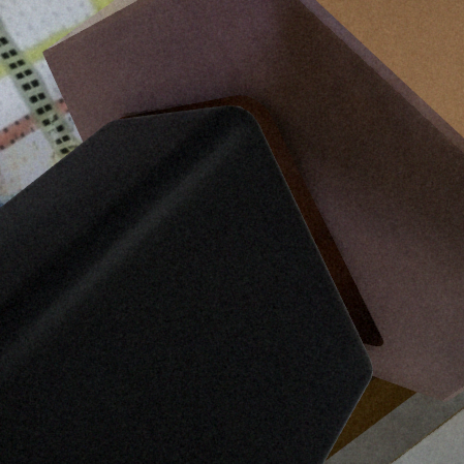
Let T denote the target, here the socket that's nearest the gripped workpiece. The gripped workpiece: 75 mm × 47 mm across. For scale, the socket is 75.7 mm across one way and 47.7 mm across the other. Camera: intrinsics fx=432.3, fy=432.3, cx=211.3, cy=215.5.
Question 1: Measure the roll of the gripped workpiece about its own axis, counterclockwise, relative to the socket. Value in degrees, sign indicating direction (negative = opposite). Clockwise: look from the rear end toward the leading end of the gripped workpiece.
0

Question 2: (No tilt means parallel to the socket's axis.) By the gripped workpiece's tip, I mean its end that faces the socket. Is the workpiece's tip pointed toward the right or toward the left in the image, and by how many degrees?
Toward the right, 4°

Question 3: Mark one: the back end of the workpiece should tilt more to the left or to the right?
right

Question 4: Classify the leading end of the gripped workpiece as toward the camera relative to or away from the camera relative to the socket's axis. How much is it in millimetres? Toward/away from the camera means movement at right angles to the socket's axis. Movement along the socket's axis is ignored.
Toward, 3.5 mm

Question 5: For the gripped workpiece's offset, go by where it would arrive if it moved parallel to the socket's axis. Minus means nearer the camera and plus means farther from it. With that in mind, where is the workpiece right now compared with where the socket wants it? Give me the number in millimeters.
-3.5 mm
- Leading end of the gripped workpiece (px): (250, 241)
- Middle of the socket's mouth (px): (252, 236)
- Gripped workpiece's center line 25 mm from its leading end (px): (181, 323)
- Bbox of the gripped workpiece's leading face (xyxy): [119, 98, 378, 364]
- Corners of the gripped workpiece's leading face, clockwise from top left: (119, 116), (254, 98), (378, 364), (247, 312)
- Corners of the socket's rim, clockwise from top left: (110, 119), (259, 91), (388, 350), (248, 307)
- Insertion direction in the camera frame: [0.56, -0.70, 0.44]
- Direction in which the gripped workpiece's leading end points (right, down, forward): [0.62, -0.66, 0.43]
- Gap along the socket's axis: 3.2 mm
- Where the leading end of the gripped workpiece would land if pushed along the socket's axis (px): (257, 232)
